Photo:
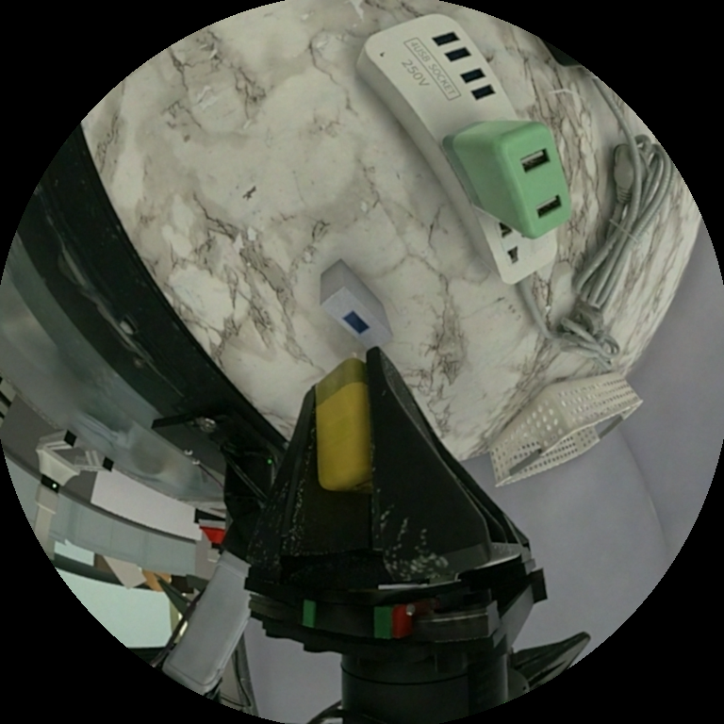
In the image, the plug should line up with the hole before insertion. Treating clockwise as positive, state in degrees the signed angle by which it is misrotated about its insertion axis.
-10°
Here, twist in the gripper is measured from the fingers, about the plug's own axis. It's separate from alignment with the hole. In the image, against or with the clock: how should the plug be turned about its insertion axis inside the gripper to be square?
with the clock
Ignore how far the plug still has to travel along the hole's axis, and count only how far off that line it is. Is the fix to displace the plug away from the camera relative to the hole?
No
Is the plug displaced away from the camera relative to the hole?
Yes
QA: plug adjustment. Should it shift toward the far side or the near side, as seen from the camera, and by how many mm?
Near side, 1.8 mm
